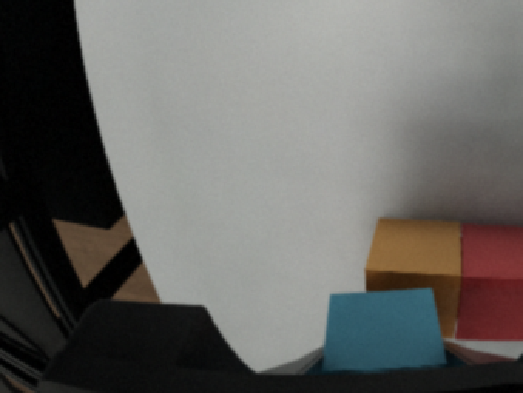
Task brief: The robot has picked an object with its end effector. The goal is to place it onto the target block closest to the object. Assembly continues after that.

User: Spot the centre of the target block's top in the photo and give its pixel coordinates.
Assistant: [411, 307]
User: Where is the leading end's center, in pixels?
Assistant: [383, 327]
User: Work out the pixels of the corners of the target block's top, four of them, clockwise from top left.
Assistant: [363, 269], [462, 275], [453, 339], [368, 332]
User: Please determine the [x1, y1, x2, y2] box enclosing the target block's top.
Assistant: [363, 269, 462, 339]
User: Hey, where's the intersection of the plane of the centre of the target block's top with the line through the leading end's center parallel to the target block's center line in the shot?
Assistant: [387, 305]
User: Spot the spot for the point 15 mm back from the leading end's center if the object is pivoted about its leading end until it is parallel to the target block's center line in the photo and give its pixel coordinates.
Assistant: [378, 354]
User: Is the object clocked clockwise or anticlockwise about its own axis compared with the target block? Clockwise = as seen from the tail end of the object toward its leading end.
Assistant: anticlockwise
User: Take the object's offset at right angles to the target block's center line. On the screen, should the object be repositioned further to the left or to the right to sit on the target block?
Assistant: It should be repositioned further to the right.
